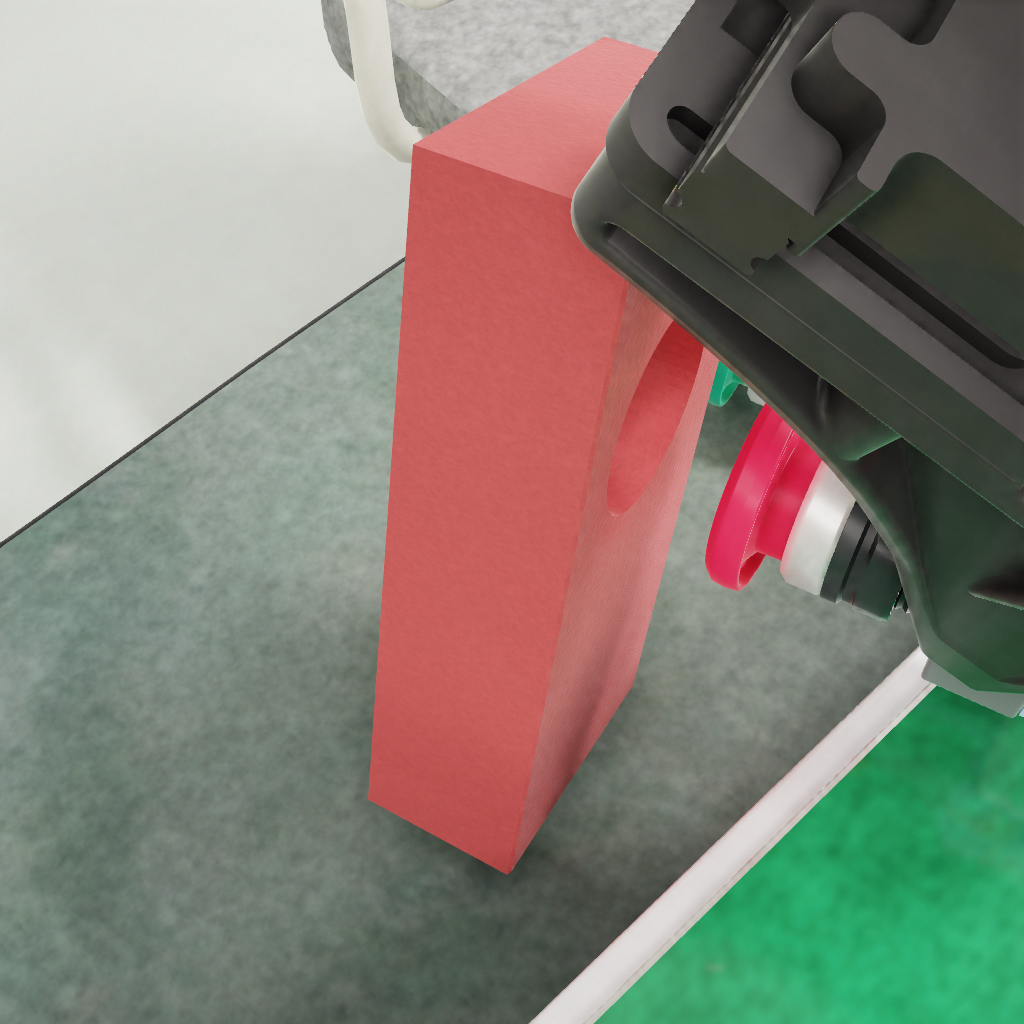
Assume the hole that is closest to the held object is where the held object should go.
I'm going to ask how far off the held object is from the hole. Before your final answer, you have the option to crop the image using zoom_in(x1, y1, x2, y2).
zoom_in(470, 220, 990, 740)
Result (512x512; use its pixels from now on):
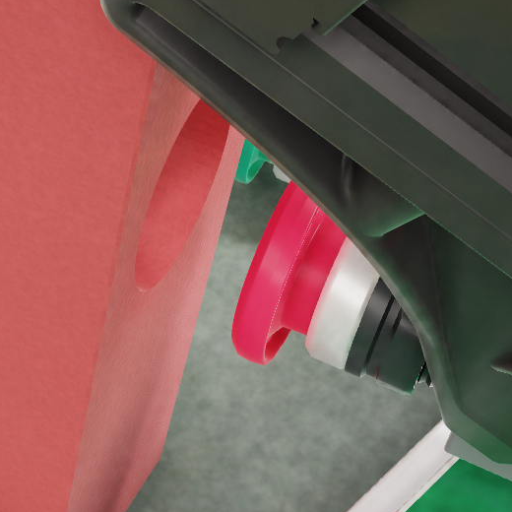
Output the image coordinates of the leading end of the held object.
(266, 247)
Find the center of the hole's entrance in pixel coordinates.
(185, 186)
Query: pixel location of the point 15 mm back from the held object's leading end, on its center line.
(347, 280)
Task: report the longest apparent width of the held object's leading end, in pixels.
201
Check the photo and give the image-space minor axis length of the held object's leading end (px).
33
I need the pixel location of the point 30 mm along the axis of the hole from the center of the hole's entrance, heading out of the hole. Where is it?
(346, 249)
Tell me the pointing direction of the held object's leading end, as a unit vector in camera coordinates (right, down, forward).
[-0.87, -0.39, 0.31]
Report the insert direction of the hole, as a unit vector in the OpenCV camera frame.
[-0.87, -0.38, 0.30]
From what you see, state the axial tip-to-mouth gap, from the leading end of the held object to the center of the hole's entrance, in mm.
17
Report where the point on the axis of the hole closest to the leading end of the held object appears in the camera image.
(274, 221)
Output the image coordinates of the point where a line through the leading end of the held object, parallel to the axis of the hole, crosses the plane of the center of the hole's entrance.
(179, 212)
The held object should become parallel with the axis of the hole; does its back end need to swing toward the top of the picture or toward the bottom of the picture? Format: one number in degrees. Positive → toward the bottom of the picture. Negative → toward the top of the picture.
0
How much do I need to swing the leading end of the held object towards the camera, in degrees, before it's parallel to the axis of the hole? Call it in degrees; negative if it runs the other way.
1
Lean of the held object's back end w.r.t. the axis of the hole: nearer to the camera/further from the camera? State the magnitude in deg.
1° nearer
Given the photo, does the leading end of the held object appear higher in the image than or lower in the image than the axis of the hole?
lower
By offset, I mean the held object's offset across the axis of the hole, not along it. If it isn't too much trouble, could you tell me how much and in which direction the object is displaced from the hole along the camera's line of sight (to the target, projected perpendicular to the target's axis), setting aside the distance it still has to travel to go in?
3 mm away from the camera
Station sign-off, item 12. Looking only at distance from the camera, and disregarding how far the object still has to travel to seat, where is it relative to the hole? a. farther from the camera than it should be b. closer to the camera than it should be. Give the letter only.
a
